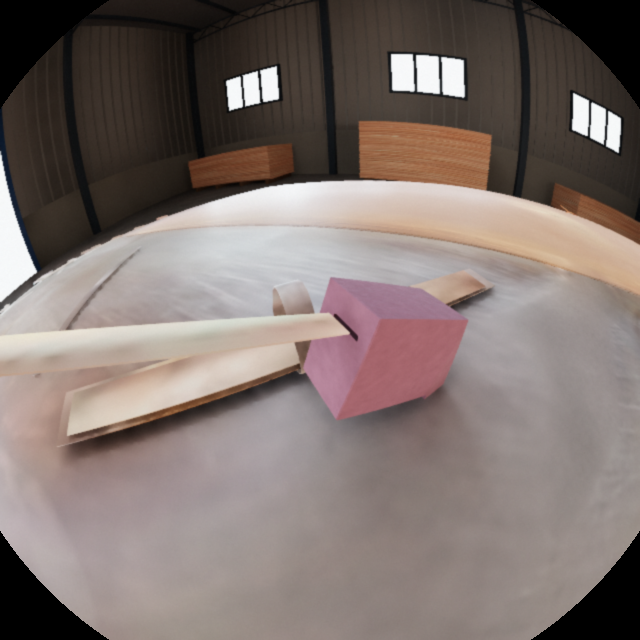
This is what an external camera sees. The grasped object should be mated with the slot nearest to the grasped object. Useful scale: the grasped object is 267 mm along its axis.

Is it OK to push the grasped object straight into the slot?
No. Swing the grasped object's rear end 5° toward the top of the picture and 3° nearer to the camera, pivoting on its leading end. Move the grasped object 0.09 cm toward the bottom of the picture and 0.14 cm further from the camera. Then guide it straight in.
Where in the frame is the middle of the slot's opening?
[345, 325]
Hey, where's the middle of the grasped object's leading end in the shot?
[339, 322]
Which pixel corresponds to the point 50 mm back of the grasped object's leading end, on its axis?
[162, 339]
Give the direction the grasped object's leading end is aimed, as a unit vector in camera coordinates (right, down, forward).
[0.88, -0.08, 0.47]
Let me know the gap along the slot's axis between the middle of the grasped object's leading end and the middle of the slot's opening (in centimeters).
0.34 cm
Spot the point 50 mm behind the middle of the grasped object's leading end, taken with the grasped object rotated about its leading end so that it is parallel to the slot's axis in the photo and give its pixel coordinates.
[160, 322]
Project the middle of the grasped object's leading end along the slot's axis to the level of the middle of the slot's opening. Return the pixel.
[348, 322]
